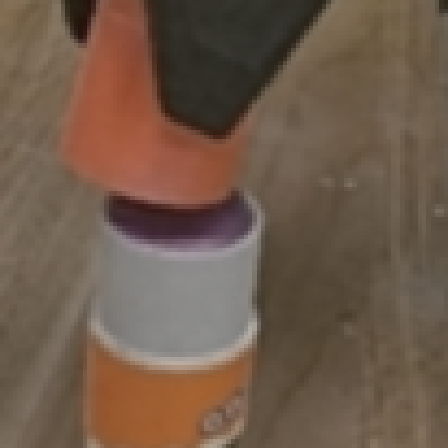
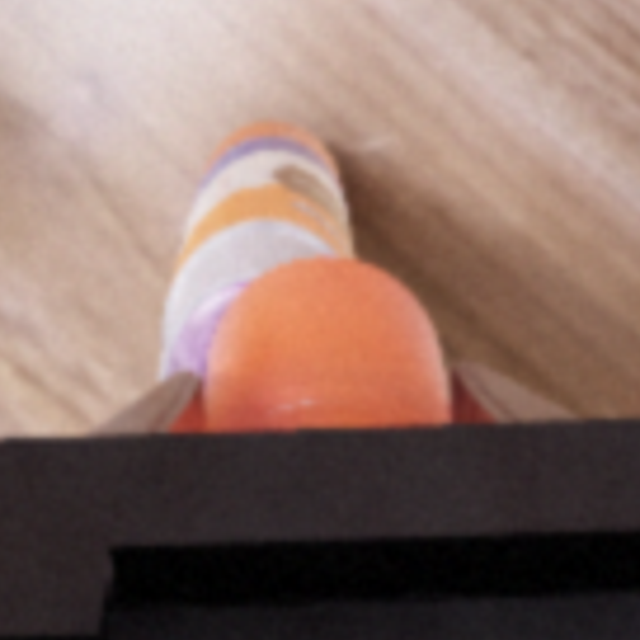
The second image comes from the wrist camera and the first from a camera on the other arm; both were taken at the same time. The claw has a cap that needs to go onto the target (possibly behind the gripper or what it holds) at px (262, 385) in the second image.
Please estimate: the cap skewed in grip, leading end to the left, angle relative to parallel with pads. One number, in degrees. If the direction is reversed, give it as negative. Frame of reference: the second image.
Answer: 0.0
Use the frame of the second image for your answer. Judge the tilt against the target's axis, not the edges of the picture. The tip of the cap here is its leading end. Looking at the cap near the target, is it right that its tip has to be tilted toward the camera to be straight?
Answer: No
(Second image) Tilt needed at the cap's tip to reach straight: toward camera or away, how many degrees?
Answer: Away, 12.8°
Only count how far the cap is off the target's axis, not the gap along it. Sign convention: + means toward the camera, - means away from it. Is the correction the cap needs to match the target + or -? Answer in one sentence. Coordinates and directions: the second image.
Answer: The correction is -.
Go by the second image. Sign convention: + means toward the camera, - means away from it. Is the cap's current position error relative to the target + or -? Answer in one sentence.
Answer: The error is +.
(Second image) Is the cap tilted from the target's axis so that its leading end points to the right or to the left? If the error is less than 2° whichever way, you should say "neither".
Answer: neither
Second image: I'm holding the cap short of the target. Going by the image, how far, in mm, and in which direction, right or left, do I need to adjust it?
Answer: 7 mm, left
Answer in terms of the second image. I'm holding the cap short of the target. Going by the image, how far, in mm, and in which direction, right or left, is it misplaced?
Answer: 7 mm, right
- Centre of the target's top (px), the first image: (181, 211)
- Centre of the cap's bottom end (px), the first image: (145, 166)
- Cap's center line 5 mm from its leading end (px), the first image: (154, 137)
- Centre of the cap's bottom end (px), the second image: (324, 373)
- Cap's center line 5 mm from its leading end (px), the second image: (325, 400)
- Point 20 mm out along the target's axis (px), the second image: (258, 457)
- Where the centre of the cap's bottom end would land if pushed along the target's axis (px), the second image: (323, 359)
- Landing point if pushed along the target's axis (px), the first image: (144, 193)
